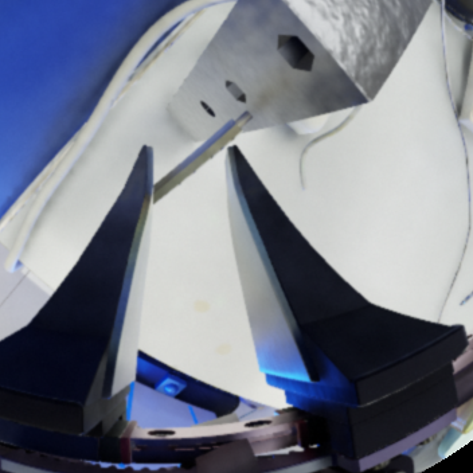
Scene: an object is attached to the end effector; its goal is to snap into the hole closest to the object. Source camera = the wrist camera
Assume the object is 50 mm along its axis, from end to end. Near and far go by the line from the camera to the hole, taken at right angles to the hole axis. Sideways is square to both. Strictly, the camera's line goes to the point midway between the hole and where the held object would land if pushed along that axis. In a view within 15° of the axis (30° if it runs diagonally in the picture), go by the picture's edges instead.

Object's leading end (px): x=249, y=113
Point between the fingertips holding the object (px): x=184, y=151
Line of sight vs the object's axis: 88.5°
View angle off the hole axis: 69.7°
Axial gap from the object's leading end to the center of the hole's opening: 1 mm
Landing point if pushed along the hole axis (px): x=252, y=111
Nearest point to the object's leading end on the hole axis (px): x=233, y=93

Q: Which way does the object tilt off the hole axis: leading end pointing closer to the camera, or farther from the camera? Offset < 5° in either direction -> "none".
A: Closer

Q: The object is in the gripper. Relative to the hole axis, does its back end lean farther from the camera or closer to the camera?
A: Farther
